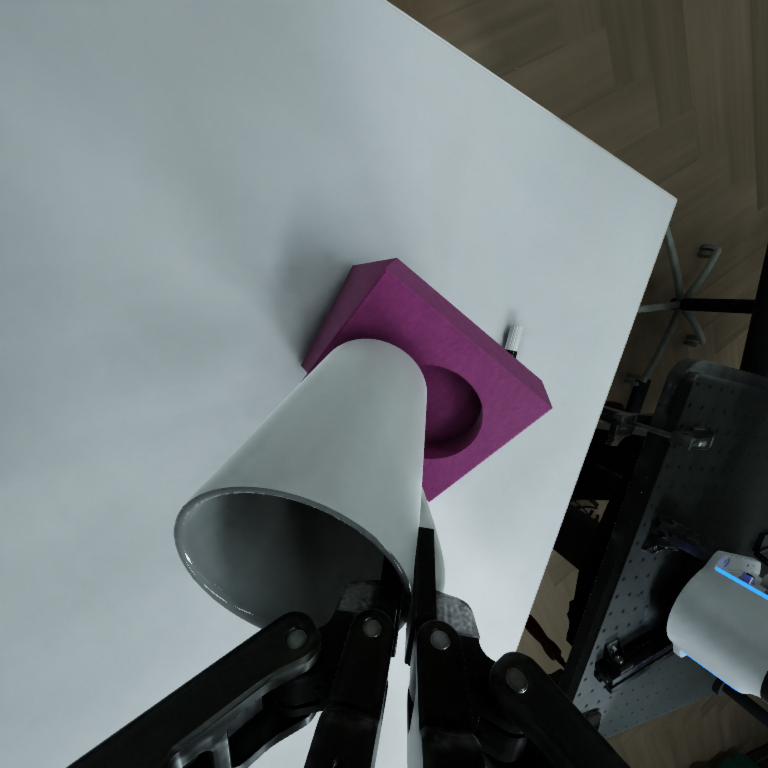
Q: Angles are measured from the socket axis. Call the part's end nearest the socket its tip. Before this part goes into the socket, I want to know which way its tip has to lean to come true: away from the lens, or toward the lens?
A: Away from the lens
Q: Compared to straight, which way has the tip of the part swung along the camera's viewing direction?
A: Toward the camera
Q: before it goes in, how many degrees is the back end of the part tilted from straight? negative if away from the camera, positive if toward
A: -2°
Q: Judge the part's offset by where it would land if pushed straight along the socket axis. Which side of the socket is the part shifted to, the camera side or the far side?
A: The camera side, 11.4 mm.
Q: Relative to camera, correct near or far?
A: Far
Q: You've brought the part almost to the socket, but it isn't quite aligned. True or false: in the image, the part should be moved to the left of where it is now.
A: False
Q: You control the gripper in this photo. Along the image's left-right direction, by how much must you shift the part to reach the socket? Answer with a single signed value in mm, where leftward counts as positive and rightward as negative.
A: -38.6 mm
